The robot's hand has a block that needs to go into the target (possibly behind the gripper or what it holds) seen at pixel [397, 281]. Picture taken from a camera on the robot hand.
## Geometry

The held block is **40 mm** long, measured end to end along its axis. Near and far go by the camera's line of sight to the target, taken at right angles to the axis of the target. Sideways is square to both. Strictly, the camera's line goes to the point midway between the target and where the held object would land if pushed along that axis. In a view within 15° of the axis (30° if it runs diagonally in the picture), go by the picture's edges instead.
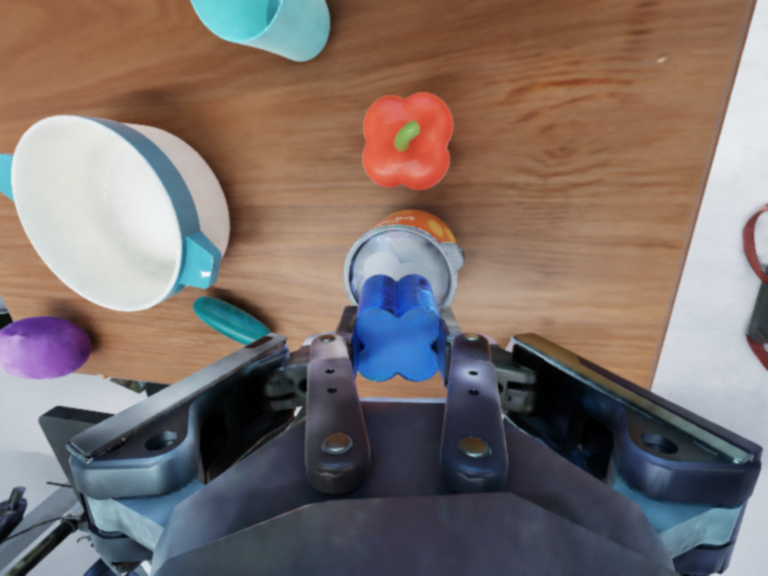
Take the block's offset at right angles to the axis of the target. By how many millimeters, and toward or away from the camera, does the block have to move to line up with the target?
6.7 mm toward the camera.

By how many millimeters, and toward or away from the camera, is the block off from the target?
6.7 mm away from the camera.

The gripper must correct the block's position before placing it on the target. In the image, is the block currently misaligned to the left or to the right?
To the right

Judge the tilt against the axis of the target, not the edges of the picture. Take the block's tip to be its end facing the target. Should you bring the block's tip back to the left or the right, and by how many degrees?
The right, 11°

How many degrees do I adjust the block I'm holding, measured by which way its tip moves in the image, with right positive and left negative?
11°
